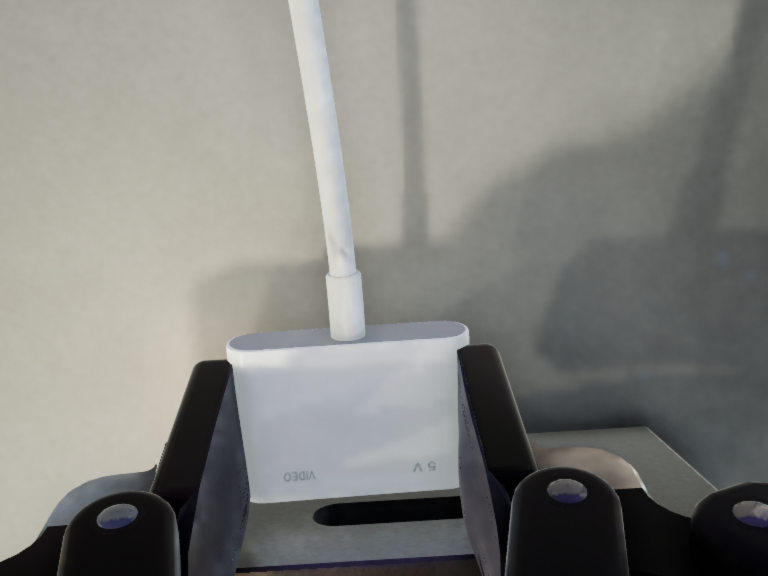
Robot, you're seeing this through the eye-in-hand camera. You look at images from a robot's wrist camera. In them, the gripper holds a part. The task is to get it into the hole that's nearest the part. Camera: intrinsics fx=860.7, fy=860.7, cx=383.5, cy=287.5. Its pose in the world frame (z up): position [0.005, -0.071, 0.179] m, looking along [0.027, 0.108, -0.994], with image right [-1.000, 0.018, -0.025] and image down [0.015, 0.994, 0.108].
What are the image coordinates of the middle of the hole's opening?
[430, 508]
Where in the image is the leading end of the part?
[356, 483]
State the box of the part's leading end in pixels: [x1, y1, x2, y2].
[241, 464, 469, 504]
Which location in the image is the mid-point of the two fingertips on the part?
[352, 404]
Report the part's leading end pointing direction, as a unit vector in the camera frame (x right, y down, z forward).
[0.04, 0.96, 0.29]
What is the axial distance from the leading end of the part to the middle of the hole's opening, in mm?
5.0 mm
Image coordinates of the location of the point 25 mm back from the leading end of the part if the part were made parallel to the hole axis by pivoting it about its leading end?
[346, 333]
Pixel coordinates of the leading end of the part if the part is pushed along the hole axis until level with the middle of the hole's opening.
[358, 513]
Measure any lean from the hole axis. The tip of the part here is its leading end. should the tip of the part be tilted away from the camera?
no
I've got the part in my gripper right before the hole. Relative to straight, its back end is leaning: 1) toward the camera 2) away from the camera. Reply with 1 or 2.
1
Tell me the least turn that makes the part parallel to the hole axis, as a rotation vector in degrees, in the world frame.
[11, 0, 2]
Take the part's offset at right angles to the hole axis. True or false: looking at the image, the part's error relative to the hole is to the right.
False
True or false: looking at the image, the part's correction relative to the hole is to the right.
True
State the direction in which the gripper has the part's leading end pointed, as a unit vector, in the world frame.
[-0.02, 0.98, -0.18]
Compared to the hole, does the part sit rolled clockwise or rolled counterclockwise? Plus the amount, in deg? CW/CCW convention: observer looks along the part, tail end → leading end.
Counterclockwise, 4°
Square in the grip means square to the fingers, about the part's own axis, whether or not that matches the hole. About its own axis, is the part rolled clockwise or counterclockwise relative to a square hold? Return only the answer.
Counterclockwise
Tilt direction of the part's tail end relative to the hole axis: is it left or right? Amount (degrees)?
Right, 1°
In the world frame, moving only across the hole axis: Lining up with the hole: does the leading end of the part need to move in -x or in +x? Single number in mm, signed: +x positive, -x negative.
-11.8
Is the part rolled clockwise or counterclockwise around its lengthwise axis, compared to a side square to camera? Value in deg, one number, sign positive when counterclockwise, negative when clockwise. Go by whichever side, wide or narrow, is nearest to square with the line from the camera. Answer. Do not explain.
1
